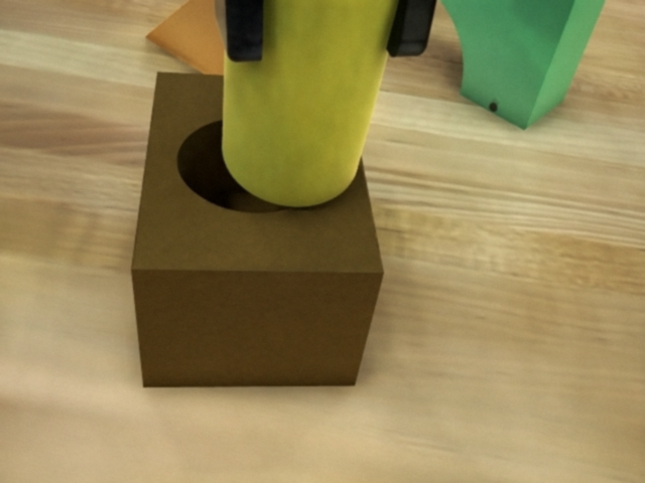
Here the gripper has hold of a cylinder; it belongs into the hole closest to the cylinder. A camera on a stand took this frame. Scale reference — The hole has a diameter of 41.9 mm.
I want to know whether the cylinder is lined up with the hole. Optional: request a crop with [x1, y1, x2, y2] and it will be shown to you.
[70, 0, 410, 340]
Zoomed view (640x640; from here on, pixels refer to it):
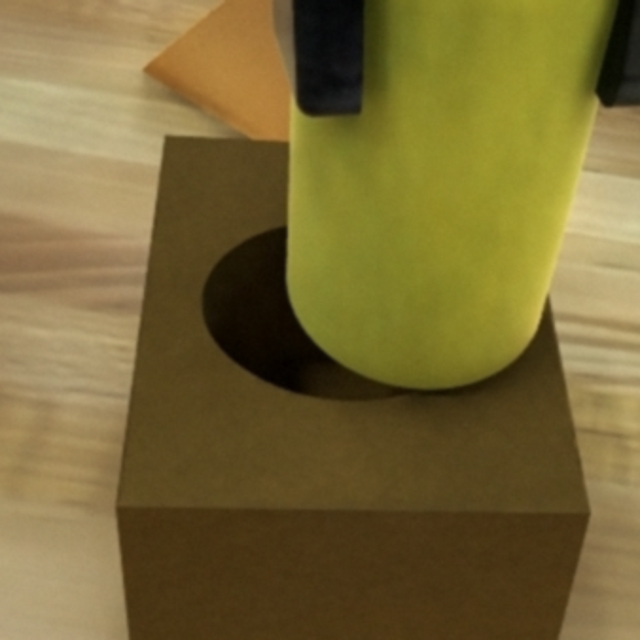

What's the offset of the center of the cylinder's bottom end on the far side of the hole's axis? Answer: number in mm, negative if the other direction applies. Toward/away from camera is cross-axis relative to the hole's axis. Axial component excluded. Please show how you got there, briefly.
Lower end at x=416, y=285, hole at x=342, y=304
Gap along the axis ≈ 5.3 mm
Pushed straight in, it lands at x=413, y=312
Its miss has a component of 1.7 px to the near side
Scale that way ≈ 4.25 px/mm
Offset = 1.7 / 4.25 = 0.4 mm
Answer: -0.4

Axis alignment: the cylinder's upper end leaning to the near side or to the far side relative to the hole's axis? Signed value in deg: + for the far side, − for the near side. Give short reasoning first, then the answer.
If it were straight, the cylinder would be seen about 52° from end-on
It's seen about 41° from end-on
Its upper end leans 52 - 41 = 11° to the near side, so its lower end points to the far side
Answer: -11

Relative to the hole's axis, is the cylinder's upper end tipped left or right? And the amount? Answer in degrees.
Right, 2°

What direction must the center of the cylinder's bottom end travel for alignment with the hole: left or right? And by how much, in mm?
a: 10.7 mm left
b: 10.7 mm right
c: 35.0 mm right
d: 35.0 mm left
a

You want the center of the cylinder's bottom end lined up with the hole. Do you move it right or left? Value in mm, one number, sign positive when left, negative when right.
10.7

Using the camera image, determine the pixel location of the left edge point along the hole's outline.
x=200, y=291

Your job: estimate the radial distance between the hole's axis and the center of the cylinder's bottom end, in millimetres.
10.7 mm
